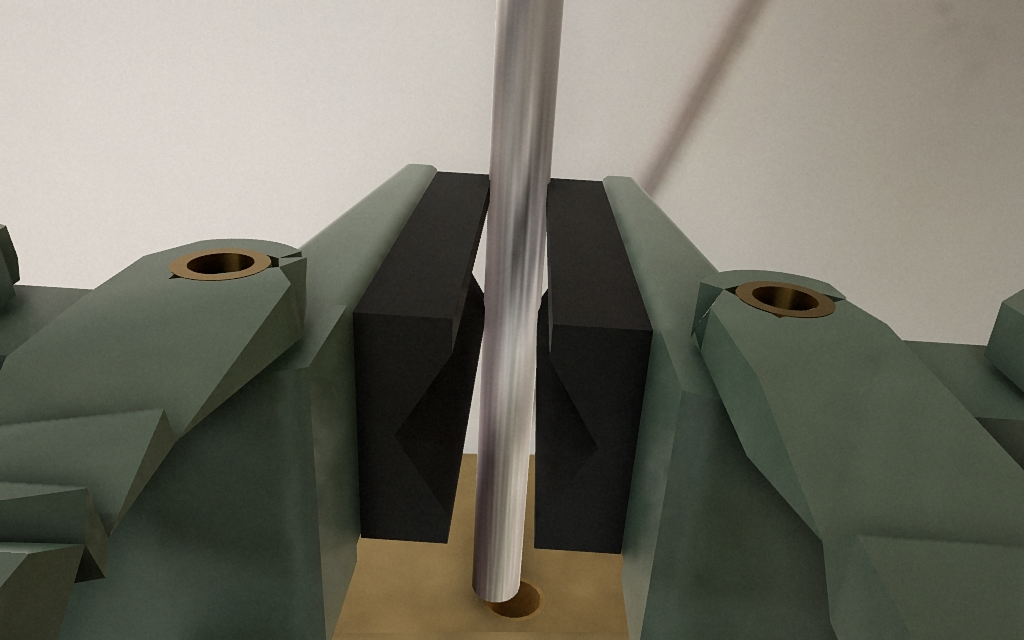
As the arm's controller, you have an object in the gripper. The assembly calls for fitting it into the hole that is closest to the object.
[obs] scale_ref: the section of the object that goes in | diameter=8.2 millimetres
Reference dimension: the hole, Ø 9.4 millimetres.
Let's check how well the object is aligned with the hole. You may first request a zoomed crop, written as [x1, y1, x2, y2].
[420, 380, 680, 640]
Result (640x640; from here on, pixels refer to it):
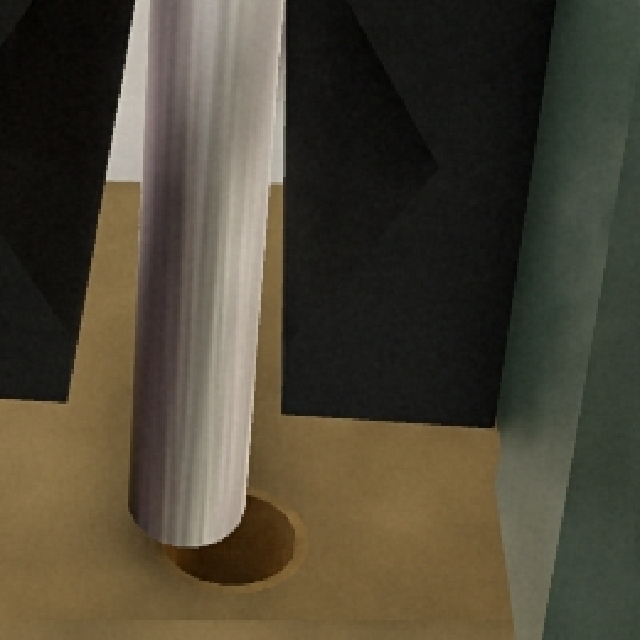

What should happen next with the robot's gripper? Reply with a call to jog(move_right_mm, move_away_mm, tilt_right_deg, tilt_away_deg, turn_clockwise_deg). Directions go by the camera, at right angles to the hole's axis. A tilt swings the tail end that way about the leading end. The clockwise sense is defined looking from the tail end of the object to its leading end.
jog(3.1, -1.7, 0, 5, 0)
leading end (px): (185, 507)
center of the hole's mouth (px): (229, 537)
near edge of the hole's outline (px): (227, 585)
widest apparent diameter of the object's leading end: 117 px
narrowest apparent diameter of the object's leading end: 86 px
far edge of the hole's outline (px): (230, 491)
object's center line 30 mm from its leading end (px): (207, 144)
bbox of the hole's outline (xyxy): [161, 492, 297, 585]
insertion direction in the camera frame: [-0.05, 0.94, 0.33]
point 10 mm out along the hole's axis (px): (236, 415)
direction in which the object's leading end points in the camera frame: [-0.05, 0.91, 0.40]
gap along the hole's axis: 0.9 mm
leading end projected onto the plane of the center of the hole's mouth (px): (185, 517)
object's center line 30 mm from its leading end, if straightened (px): (206, 125)
